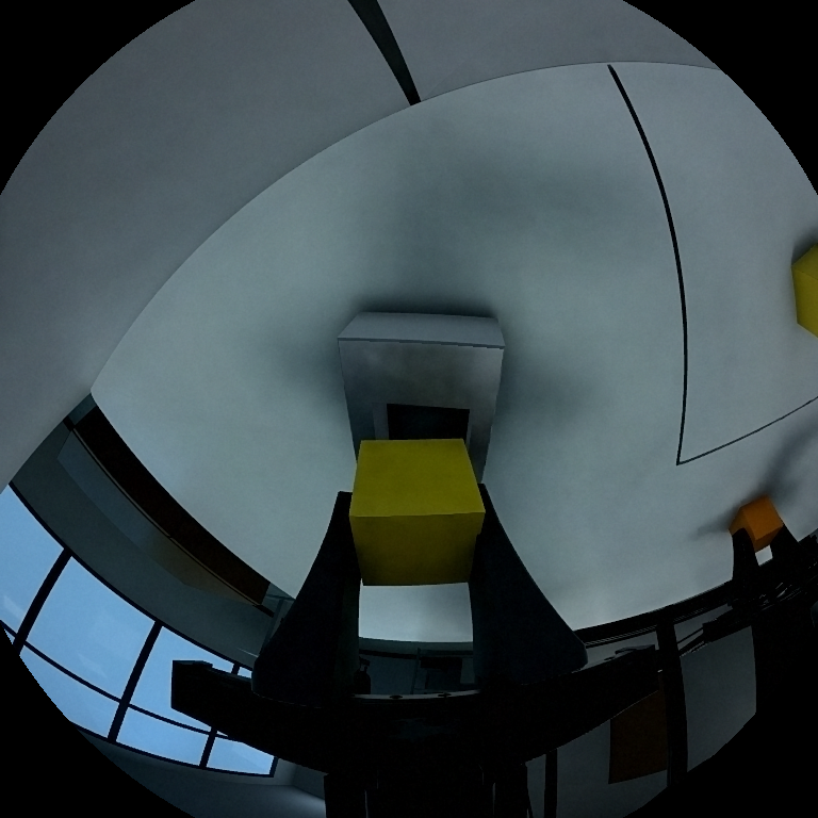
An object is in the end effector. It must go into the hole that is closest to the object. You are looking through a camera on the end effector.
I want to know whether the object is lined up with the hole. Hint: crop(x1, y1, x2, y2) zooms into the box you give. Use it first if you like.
crop(280, 330, 540, 590)
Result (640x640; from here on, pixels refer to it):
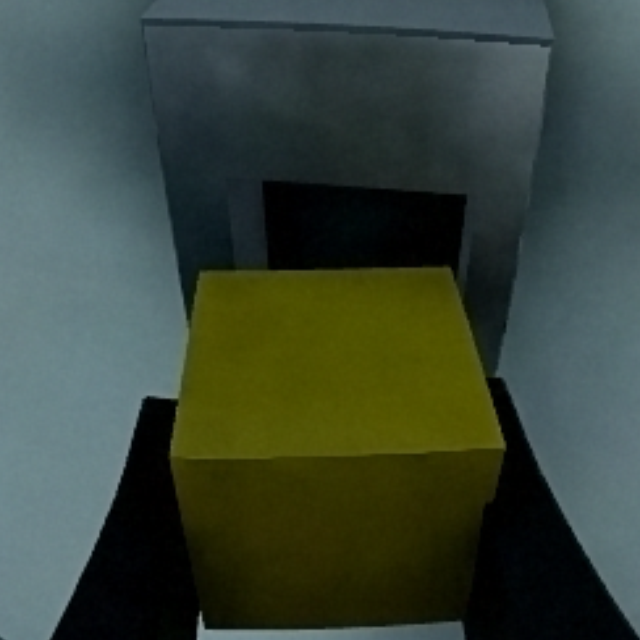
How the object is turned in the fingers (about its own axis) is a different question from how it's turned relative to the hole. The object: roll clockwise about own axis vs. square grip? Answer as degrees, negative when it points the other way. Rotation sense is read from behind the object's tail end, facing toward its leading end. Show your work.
Across its leading end, its midline runs from x=209, y=367 to x=440, y=362
Square in the fingers, that would run from x=209, y=366 to x=440, y=363
So it's rolled about 1° anticlockwise
Answer: -1
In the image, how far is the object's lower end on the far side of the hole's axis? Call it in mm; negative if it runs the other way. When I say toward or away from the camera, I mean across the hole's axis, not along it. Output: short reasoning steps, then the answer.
Leading end at x=325, y=366, hole at x=348, y=281
Gap along the axis ≈ 13.1 mm
Pushed straight in, it lands at x=335, y=313
Its miss has a component of 33.3 px further from the camera
Scale that way ≈ 4.0 px/mm
Offset = 33.3 / 4.0 = 8.3 mm
Answer: 8.3
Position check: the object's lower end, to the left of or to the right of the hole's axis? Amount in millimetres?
Left, 1.2 mm
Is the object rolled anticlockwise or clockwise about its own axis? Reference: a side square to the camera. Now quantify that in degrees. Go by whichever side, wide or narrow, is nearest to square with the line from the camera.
Clockwise, 3 degrees
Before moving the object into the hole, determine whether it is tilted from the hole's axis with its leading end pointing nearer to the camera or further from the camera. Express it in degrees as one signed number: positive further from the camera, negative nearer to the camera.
9
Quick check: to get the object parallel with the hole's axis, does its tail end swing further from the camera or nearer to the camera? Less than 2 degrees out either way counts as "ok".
Further
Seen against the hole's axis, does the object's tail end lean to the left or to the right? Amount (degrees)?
Right, 9 degrees
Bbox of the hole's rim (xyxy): [225, 177, 477, 369]
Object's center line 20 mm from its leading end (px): x=330, y=450
